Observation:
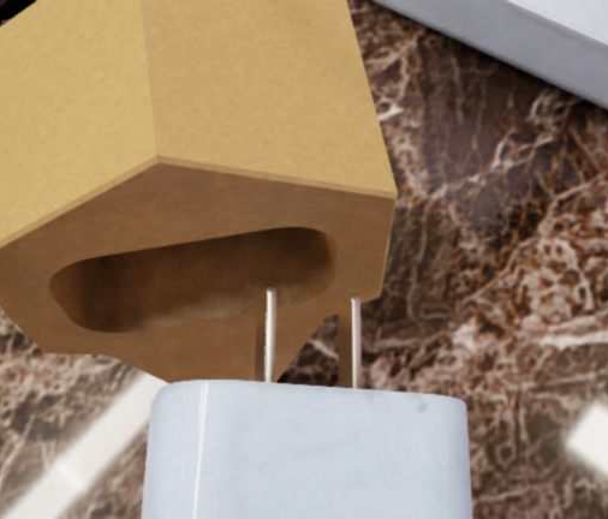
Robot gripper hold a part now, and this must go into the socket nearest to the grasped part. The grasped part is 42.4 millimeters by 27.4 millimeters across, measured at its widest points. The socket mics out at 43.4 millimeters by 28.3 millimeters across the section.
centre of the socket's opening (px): (200, 284)
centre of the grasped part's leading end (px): (308, 295)
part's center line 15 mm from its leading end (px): (307, 397)
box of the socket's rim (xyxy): [48, 227, 336, 331]
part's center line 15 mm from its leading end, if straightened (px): (327, 392)
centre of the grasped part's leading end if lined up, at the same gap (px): (205, 326)
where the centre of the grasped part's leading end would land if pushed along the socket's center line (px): (300, 253)
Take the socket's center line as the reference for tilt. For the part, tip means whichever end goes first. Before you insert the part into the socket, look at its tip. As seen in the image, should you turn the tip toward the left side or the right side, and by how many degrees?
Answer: The left side, 10.7 degrees
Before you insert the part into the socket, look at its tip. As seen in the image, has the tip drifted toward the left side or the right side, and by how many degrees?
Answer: The right side, 10.7 degrees
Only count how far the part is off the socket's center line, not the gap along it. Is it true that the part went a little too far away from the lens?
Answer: No
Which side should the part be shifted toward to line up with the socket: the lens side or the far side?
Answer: the far side
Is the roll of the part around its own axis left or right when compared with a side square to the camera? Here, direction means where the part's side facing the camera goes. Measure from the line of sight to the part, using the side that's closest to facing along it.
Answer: right
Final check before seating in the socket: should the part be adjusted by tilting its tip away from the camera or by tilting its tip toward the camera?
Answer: It should be adjusted by tilting its tip 6.5° away from the camera.
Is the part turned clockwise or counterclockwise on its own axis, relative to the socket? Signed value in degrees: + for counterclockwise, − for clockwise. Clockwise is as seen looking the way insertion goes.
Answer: -17.0
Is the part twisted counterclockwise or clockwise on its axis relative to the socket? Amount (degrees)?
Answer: clockwise, 17.0°
